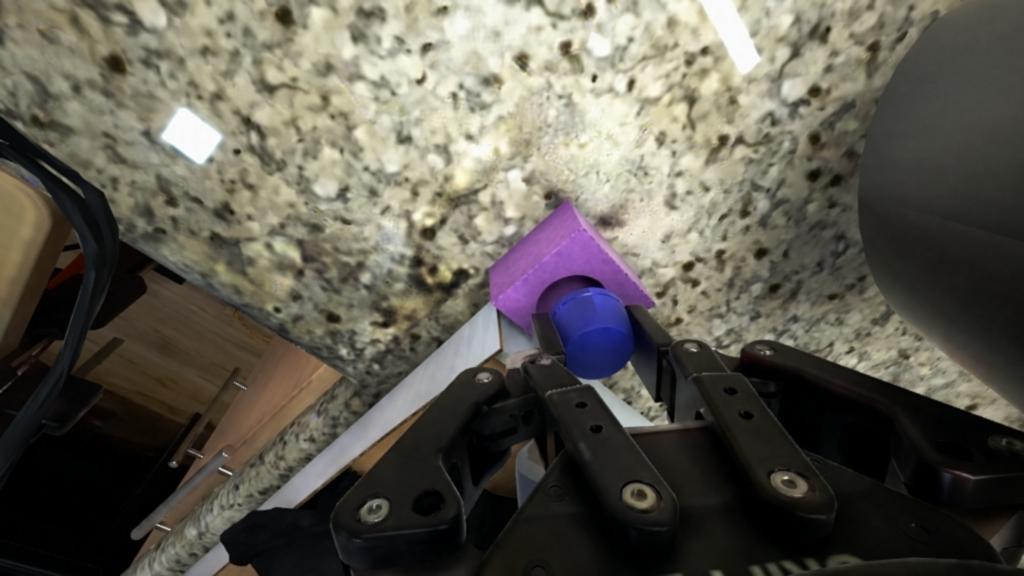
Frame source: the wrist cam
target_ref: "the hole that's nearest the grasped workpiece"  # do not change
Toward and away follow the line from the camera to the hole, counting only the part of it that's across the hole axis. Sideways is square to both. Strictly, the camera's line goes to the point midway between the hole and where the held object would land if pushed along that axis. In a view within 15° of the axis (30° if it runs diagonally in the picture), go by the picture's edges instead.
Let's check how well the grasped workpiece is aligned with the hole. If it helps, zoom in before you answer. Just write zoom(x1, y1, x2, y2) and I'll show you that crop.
zoom(500, 200, 660, 360)
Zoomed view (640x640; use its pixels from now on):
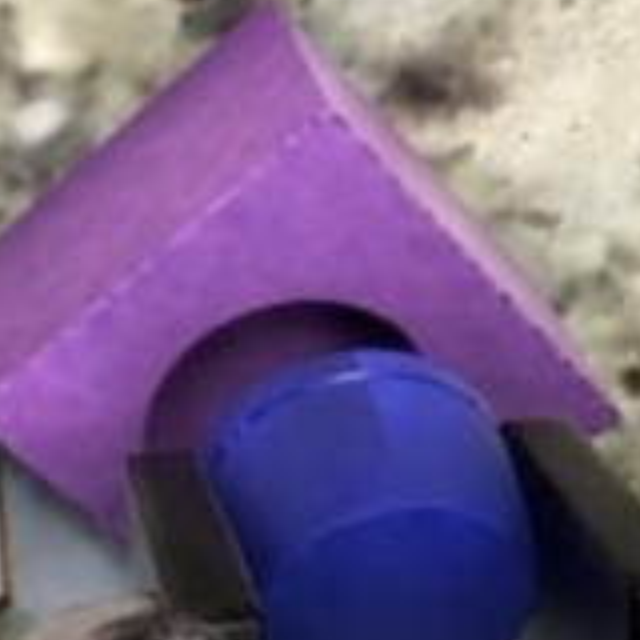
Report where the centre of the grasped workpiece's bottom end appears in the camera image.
(342, 476)
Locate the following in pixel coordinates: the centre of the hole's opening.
(291, 428)
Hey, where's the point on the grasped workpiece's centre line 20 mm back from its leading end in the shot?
(391, 606)
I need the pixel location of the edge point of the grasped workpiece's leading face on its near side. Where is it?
(298, 354)
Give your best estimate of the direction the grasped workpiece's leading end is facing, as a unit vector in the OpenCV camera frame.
[-0.08, -0.53, 0.84]
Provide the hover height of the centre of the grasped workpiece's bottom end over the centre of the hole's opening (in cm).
1.47 cm
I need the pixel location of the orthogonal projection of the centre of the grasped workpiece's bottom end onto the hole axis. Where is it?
(319, 509)
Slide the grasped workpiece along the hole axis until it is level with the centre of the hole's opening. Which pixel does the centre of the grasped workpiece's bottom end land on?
(312, 397)
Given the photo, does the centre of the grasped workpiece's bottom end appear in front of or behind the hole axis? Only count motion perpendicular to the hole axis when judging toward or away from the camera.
In front
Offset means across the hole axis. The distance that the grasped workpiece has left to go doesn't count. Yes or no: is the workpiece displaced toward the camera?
Yes
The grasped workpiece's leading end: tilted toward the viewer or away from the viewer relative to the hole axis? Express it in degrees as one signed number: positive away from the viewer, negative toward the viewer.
-0.5
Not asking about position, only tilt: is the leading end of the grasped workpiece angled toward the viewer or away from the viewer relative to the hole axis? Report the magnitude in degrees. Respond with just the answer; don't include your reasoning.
Toward, 0.5 deg
